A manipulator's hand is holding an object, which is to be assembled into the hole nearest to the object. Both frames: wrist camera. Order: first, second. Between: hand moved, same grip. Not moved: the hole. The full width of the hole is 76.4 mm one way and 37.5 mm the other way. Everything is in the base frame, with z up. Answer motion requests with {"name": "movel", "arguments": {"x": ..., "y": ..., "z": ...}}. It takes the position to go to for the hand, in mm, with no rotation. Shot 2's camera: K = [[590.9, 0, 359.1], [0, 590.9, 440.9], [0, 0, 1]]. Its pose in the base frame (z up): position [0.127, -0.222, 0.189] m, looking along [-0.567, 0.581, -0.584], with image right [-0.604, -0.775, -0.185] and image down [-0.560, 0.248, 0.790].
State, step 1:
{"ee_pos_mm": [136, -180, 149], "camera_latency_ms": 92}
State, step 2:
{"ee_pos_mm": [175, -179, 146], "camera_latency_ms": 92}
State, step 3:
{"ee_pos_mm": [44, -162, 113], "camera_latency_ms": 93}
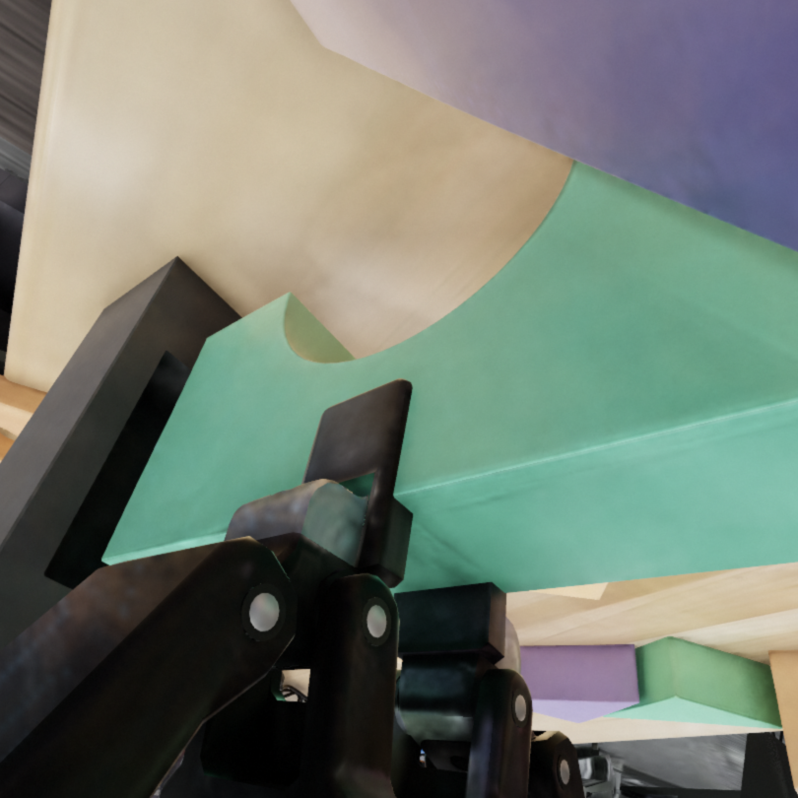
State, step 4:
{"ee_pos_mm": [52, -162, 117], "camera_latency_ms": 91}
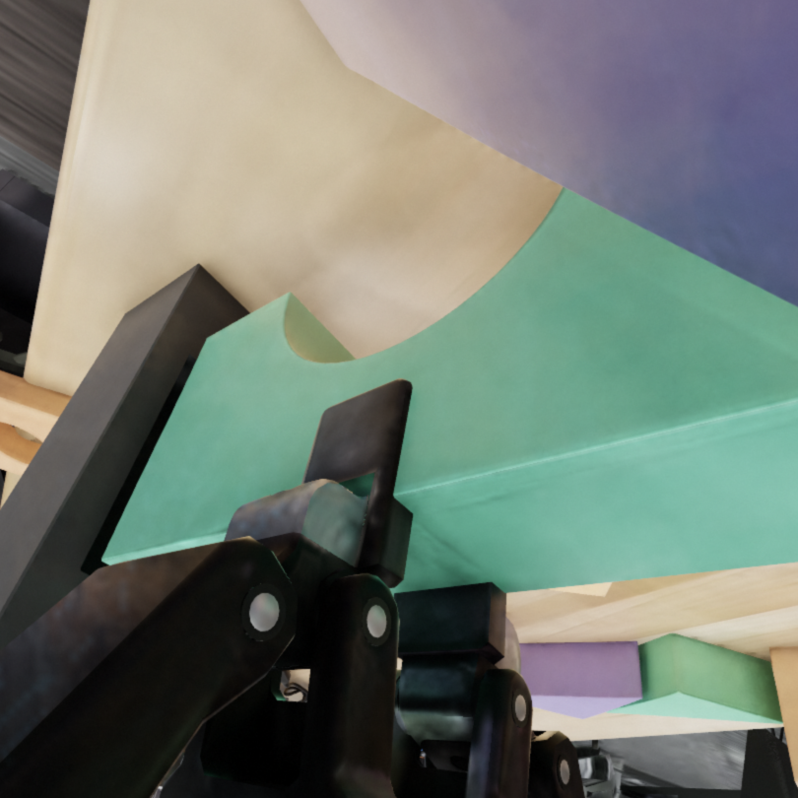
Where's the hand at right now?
[52, -162, 117]

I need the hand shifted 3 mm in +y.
{"name": "movel", "arguments": {"x": 52, "y": -159, "z": 117}}

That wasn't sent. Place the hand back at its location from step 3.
{"name": "movel", "arguments": {"x": 44, "y": -162, "z": 113}}

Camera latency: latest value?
91 ms

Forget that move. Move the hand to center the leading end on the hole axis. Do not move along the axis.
{"name": "movel", "arguments": {"x": 49, "y": -162, "z": 117}}
